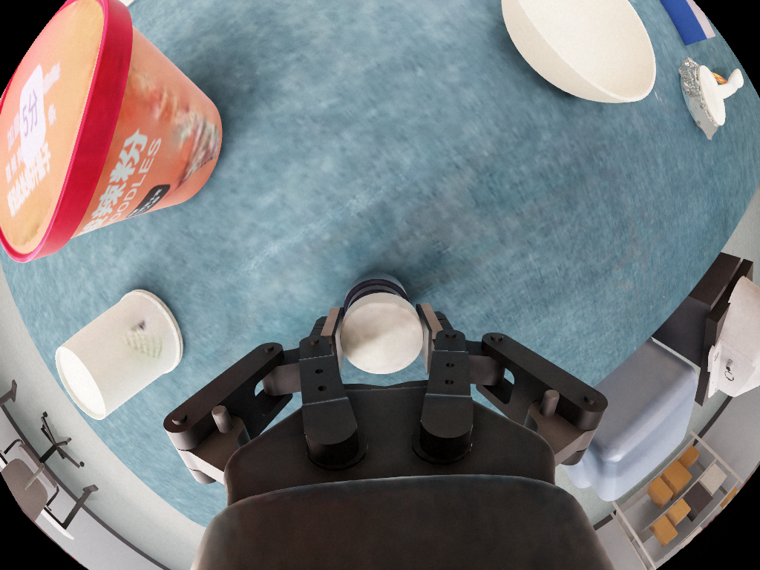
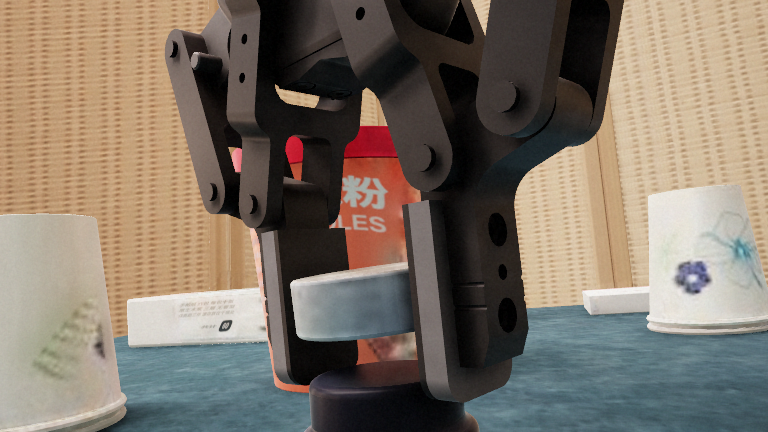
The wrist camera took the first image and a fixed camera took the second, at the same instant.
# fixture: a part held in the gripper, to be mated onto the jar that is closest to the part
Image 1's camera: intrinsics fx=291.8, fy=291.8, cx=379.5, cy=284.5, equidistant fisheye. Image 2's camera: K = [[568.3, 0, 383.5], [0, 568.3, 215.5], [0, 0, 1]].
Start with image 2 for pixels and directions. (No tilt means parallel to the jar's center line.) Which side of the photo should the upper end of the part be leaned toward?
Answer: The right.
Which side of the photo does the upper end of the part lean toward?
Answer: The left.
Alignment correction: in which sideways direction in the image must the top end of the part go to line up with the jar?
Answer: Right
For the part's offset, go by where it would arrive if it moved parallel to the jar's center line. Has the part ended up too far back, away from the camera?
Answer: No
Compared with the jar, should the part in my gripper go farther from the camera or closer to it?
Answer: It should go farther from the camera.
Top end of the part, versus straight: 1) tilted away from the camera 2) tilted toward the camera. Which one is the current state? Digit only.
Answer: 2
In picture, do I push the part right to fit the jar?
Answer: No
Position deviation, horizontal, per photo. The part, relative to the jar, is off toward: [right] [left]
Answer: Right
